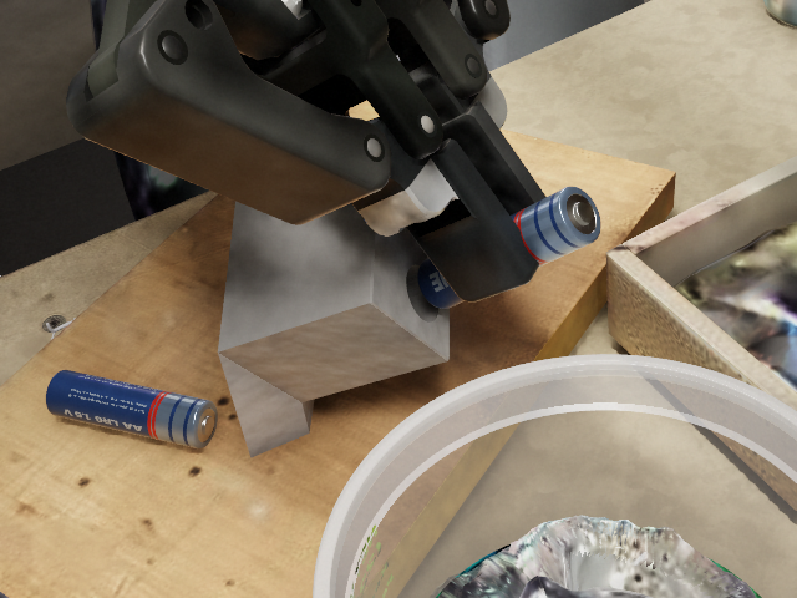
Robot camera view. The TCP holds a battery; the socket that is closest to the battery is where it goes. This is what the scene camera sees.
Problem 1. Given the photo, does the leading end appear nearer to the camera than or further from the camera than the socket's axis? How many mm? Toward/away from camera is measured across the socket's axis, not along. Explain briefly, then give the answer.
Leading end at [437, 283], socket at [422, 293]
Gap along the axis ≈ 2.4 mm
Pushed straight in, it lands at [429, 286]
Its miss has a component of 8.1 px further from the camera
Scale that way ≈ 1.87 px/mm
Offset = 8.1 / 1.87 = 4.3 mm
Final answer: further, 4.3 mm
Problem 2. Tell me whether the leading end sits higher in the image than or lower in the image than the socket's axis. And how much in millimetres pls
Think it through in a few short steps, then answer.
Leading end at [437, 283], socket at [422, 293]
Gap along the axis ≈ 2.4 mm
Pushed straight in, it lands at [429, 286]
Its miss has a component of 5.0 px toward the top of the picture
Scale that way ≈ 3.95 px/mm
Offset = 5.0 / 3.95 = 1.3 mm
Final answer: higher, 1.3 mm
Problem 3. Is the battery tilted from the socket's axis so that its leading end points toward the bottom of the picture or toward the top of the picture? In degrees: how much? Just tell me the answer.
down, 6°
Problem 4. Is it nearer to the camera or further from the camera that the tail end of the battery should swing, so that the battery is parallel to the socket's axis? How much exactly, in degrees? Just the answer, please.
further, 16°
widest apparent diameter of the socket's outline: 60 px
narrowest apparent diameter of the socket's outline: 28 px
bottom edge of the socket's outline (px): [432, 322]
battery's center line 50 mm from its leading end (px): [584, 212]
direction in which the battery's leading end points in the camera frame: [-0.63, 0.31, 0.71]
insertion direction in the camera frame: [-0.83, 0.27, 0.49]
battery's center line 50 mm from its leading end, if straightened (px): [618, 225]
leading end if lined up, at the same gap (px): [430, 291]
